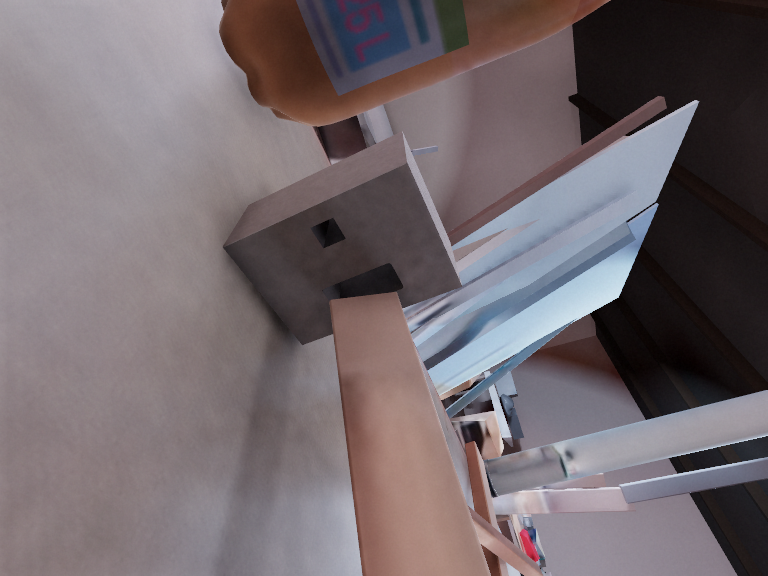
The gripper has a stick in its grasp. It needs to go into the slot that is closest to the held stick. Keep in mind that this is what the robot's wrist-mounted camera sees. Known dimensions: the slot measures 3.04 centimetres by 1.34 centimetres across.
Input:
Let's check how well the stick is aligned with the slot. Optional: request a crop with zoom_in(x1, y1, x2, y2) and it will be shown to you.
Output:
zoom_in(190, 216, 550, 576)
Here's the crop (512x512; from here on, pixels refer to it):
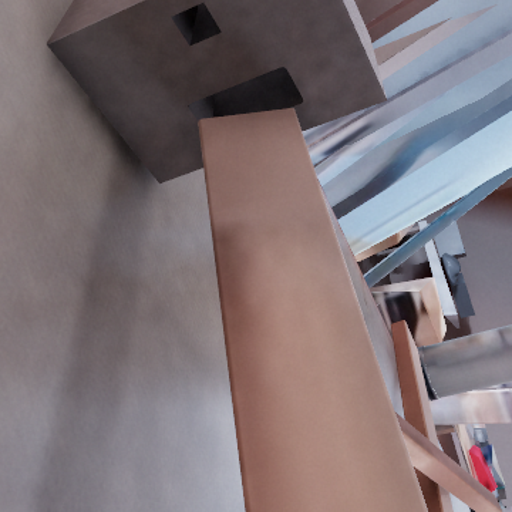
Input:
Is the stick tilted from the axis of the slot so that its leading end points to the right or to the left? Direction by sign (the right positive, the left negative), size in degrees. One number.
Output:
-10
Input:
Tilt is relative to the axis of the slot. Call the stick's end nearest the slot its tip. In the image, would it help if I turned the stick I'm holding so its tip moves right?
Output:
Yes
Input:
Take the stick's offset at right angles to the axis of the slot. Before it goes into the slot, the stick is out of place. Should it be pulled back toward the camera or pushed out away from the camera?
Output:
Pulled back
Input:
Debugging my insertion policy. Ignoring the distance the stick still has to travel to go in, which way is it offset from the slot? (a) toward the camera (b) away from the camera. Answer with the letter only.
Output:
b
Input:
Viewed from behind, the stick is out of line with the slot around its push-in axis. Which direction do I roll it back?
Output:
Counterclockwise
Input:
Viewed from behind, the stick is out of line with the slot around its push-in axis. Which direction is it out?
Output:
Clockwise
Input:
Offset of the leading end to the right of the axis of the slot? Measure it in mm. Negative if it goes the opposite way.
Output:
+1
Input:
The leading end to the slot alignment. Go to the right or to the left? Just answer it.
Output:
left
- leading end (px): (247, 127)
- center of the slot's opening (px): (245, 103)
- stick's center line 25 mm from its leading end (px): (262, 191)
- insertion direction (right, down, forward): [-0.01, -0.59, 0.81]
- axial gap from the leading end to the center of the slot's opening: 4 mm
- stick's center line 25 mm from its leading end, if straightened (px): (244, 190)
